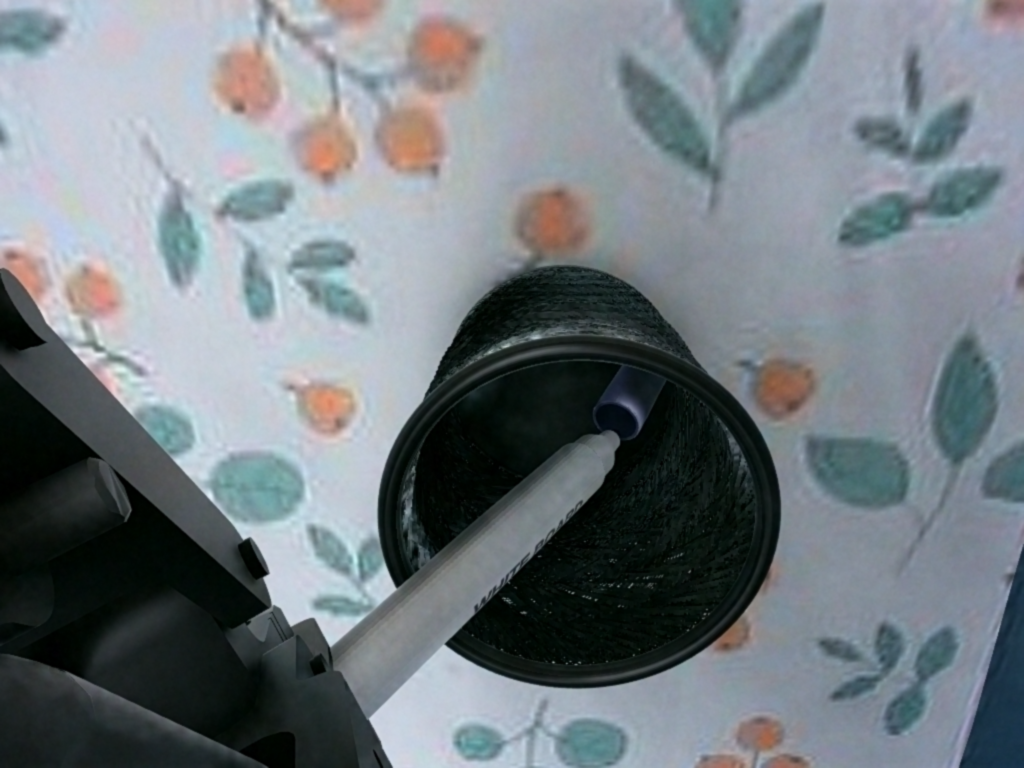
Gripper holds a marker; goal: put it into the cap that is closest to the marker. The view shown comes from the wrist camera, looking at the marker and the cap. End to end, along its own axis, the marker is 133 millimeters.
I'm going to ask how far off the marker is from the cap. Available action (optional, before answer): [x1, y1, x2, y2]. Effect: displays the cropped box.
[540, 390, 700, 550]
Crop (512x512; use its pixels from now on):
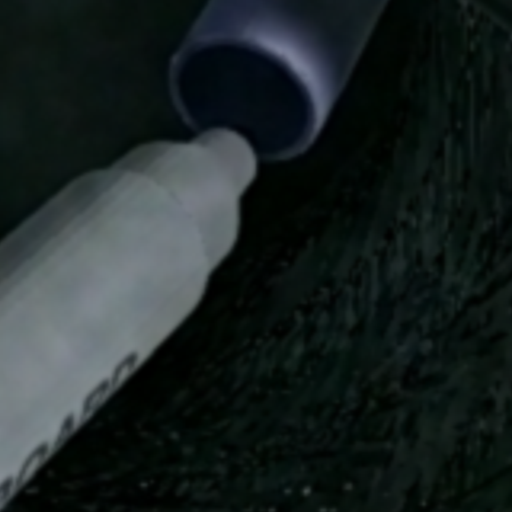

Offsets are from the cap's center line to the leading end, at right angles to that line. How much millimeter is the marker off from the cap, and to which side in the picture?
2 mm to the right

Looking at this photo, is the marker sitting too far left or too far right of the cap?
It's sitting too far right.

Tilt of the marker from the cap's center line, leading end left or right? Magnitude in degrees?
right, 10°

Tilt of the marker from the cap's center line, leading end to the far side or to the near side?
far side

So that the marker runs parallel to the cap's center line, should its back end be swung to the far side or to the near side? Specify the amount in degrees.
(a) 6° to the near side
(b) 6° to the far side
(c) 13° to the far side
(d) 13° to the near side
c
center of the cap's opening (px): [242, 100]
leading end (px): [250, 135]
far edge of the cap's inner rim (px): [218, 141]
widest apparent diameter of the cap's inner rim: 140 px
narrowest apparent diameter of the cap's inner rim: 97 px
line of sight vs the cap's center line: 45°
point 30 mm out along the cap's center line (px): [121, 305]
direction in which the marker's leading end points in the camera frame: [0.53, -0.33, 0.78]
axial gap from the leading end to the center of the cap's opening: 3 mm
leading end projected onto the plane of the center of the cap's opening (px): [261, 116]
